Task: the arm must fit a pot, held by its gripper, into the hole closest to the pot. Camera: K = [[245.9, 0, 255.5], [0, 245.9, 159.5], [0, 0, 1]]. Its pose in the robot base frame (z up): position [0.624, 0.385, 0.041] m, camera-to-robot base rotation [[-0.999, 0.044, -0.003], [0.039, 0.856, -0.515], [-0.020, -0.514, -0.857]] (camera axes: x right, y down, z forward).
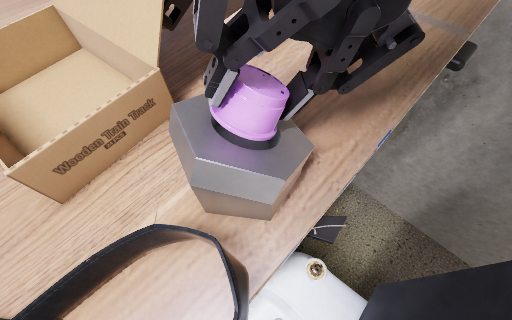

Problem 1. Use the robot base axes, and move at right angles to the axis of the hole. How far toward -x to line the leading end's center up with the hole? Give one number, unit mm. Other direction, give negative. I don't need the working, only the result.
4
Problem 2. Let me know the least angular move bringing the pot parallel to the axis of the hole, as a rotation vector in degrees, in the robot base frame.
[0, 6, 2]
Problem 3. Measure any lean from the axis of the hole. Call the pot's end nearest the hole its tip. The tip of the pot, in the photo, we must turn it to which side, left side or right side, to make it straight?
right
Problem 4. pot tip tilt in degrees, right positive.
-6.1
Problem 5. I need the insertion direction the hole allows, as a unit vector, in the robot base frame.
[0.33, 0.28, -0.90]
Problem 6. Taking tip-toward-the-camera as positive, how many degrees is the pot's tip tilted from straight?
1.6 degrees
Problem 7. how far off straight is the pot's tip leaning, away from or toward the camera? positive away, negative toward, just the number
-1.6°
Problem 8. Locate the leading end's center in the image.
(243, 117)
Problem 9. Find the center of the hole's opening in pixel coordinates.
(247, 125)
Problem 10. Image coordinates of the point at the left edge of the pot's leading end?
(210, 101)
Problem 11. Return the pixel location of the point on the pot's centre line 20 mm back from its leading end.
(253, 96)
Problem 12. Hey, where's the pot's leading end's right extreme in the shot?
(275, 132)
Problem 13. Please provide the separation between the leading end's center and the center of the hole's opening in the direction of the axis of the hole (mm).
5
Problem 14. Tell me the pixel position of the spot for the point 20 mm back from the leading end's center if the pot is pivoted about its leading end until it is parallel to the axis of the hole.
(251, 95)
